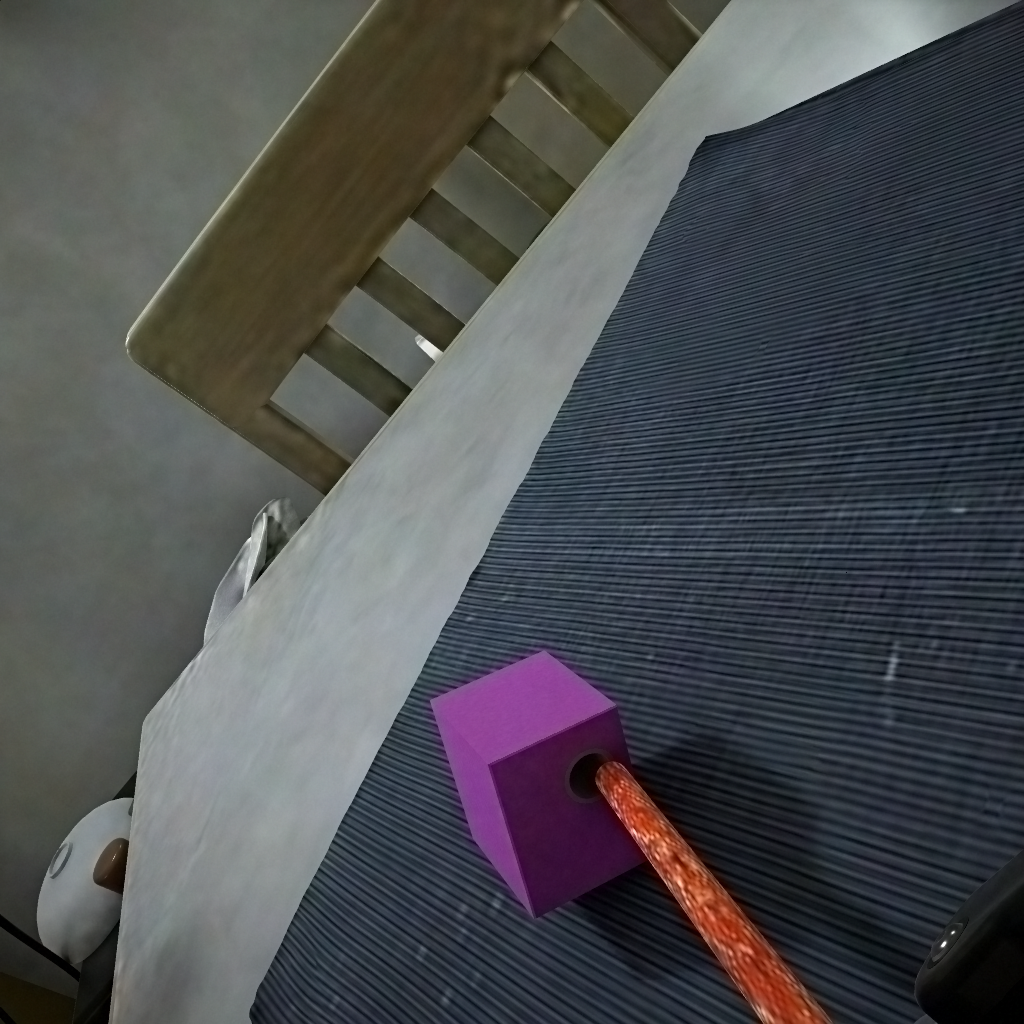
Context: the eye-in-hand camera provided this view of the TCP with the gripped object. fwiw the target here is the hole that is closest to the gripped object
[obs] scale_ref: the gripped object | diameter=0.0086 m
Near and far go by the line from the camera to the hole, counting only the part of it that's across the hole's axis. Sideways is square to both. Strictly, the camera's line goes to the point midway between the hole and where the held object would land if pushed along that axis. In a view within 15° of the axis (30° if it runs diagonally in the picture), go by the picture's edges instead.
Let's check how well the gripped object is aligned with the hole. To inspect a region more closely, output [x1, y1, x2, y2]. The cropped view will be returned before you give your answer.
[530, 710, 700, 880]
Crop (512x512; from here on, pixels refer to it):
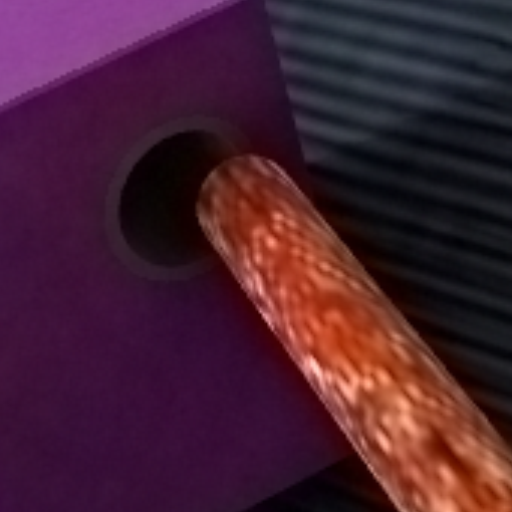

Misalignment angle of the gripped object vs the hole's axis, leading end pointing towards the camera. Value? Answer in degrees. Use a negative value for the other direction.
-14.9

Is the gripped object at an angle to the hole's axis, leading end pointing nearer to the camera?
No

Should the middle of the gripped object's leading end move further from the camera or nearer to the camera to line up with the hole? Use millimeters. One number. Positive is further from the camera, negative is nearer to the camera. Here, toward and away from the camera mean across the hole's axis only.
-3.7

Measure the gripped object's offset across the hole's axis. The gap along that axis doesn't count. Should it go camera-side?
Yes.

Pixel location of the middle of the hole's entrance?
x=184, y=198

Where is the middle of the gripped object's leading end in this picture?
x=244, y=202

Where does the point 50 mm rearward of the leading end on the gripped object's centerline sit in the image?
x=421, y=436

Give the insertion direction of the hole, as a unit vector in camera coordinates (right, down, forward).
[-0.39, -0.20, 0.90]

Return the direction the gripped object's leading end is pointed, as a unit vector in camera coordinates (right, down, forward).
[-0.16, -0.09, 0.98]

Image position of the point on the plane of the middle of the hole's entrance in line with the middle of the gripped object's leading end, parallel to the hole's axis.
x=235, y=193

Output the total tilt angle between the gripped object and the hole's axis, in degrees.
15.6°
